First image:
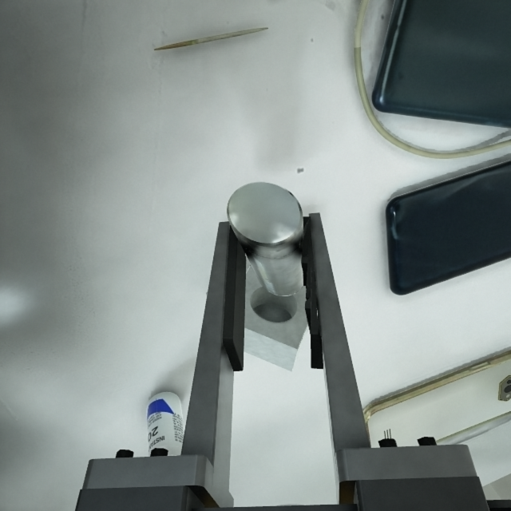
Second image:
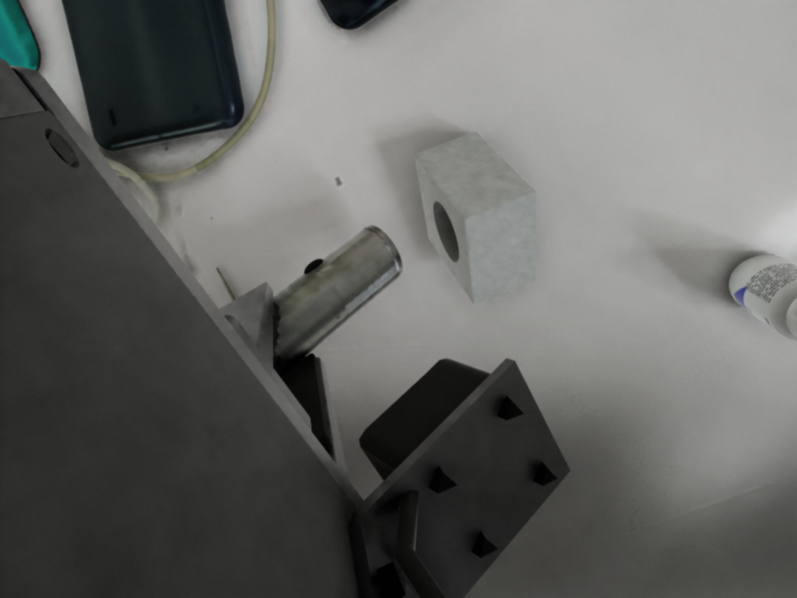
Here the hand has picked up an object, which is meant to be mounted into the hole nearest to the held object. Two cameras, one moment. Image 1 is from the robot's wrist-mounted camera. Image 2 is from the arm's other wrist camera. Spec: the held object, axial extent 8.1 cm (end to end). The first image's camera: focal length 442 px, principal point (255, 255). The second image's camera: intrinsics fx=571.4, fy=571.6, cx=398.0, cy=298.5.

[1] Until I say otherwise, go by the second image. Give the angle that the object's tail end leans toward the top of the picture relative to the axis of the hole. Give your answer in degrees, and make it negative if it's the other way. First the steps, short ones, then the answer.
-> Leading end at (384, 251)
30 mm back along its center line: (319, 300)
If it were straight, that would be at (305, 282)
The difference has a component of 21.7 px toward the bottom of the picture
At about 2.92 px/mm, that's 21.7 / 2.92 = 7.4 mm
Its tail end leans asin(7.4 / 30) = 14° that way, so its leading end points toward the top of the picture
So: -14

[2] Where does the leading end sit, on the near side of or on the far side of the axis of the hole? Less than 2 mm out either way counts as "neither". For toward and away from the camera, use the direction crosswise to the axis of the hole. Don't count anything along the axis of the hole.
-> neither

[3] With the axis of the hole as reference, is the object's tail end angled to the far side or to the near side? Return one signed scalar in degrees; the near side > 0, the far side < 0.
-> 17

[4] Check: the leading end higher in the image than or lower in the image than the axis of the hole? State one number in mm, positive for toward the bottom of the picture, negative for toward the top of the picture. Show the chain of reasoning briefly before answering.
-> Leading end at (384, 251), hole at (446, 232)
Gap along the axis ≈ 23.7 mm
Pushed straight in, it lands at (444, 228)
Its miss has a component of 4.6 px toward the top of the picture
Scale that way ≈ 2.77 px/mm
Offset = 4.6 / 2.77 = 1.7 mm
So: -1.7

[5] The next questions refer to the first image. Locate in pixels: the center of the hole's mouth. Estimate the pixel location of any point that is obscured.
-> (273, 303)

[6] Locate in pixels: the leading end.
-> (280, 275)

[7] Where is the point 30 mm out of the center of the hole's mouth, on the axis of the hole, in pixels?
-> (278, 268)

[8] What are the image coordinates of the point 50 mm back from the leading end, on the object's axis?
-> (275, 240)

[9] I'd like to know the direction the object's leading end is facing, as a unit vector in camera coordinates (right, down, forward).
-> [0.10, 0.30, 0.95]

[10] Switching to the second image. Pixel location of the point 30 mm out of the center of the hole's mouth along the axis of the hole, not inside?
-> (369, 262)

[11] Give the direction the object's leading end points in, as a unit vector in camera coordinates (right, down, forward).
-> [0.72, -0.58, 0.38]

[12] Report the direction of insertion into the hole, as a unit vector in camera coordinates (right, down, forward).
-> [0.92, -0.37, 0.13]

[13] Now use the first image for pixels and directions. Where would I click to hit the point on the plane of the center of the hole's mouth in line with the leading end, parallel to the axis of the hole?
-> (276, 302)

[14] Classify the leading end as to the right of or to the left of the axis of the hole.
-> right

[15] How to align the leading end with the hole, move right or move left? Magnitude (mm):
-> left, 1.5 mm
